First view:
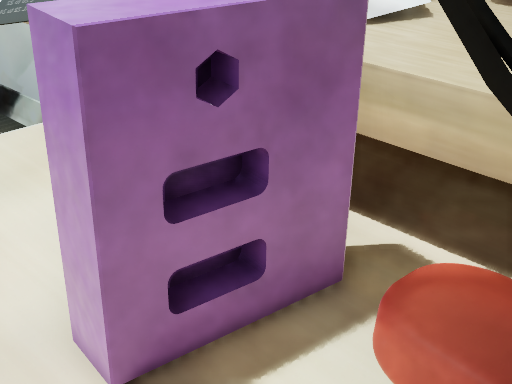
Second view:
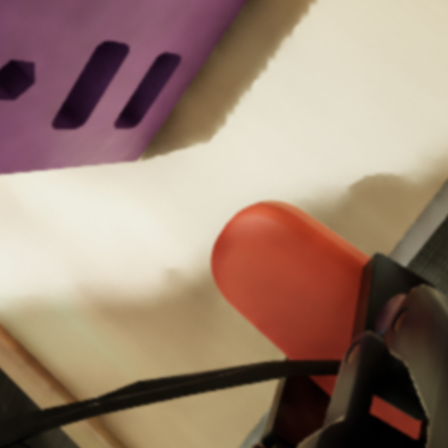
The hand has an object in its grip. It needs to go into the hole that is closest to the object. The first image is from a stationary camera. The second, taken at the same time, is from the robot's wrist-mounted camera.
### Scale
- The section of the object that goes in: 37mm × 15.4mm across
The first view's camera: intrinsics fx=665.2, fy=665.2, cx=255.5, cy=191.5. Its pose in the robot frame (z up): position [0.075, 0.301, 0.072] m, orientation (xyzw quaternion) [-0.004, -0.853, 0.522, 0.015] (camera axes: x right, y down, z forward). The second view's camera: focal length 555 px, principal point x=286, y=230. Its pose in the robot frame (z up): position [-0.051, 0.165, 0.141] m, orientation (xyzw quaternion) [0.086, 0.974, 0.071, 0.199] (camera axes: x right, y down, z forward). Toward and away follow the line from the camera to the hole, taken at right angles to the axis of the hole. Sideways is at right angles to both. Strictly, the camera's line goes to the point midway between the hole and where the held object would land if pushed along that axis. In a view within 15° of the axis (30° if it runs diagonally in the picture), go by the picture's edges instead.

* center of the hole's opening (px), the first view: x=218, y=184
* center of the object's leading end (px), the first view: x=396, y=296
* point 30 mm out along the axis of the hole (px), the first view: x=283, y=225
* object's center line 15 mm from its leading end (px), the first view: x=455, y=330
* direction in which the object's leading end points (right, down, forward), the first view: [-0.69, -0.38, 0.61]
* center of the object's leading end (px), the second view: x=227, y=227
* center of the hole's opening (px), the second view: x=90, y=87
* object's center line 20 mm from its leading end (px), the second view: x=275, y=265
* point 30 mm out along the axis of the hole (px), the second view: x=147, y=146
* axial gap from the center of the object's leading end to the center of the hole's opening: 69.5 mm
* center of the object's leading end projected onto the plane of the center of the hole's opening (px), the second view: x=91, y=86
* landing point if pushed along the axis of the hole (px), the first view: x=219, y=184
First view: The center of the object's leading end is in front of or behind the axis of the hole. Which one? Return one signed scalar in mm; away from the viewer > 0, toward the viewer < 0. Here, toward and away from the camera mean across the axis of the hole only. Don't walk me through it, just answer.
0.4
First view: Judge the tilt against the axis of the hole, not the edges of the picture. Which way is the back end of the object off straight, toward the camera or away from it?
Away from the camera, by 7°.
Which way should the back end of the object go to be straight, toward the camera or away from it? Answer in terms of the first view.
Toward the camera, by 7°.
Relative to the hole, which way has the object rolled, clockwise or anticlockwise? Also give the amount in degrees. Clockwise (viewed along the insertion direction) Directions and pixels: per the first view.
clockwise, 1°
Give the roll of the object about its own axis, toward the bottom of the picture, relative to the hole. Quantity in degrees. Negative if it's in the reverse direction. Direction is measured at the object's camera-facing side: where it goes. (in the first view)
-1
